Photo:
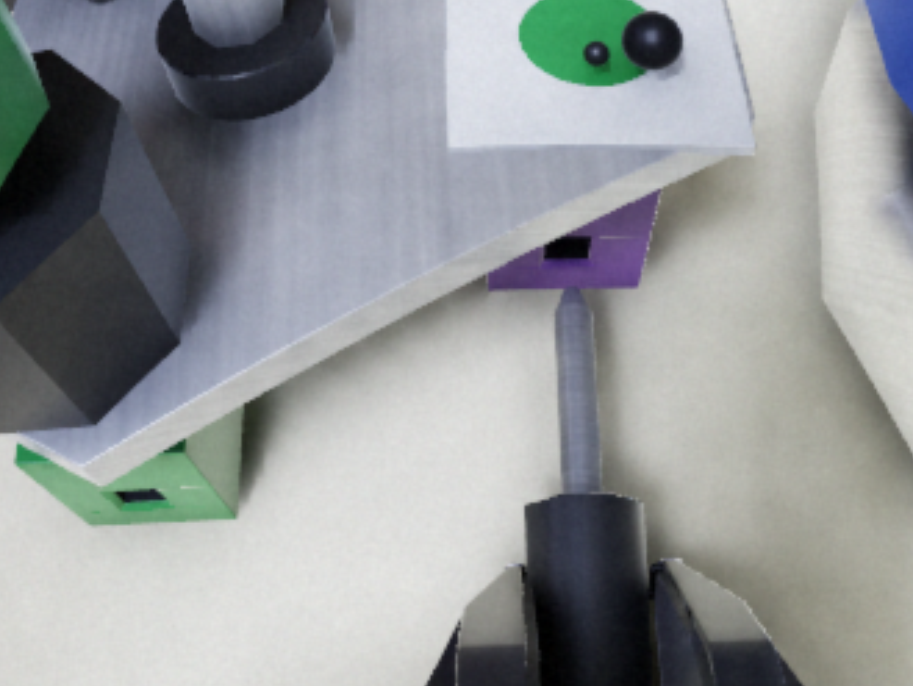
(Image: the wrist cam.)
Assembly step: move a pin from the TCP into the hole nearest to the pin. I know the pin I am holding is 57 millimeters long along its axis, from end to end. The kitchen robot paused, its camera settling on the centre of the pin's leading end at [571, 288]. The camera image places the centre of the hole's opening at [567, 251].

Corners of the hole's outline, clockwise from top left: [545, 239], [591, 238], [589, 262], [544, 264]

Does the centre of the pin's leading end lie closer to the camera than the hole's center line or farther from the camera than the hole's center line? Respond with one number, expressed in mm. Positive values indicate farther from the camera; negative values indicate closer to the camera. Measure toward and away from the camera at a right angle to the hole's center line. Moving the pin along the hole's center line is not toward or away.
-4.0

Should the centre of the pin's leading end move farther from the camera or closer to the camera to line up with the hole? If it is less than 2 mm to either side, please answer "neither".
Farther
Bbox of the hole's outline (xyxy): [544, 238, 591, 264]

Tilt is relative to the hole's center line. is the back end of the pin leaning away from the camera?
yes

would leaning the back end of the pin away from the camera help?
no
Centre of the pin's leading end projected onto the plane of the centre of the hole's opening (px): [567, 235]
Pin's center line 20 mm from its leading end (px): [579, 434]
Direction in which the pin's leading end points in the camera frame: [-0.02, -0.98, 0.18]
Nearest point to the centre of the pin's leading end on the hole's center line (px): [571, 303]
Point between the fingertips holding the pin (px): [583, 605]
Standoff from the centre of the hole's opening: 8.4 mm
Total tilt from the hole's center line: 4°
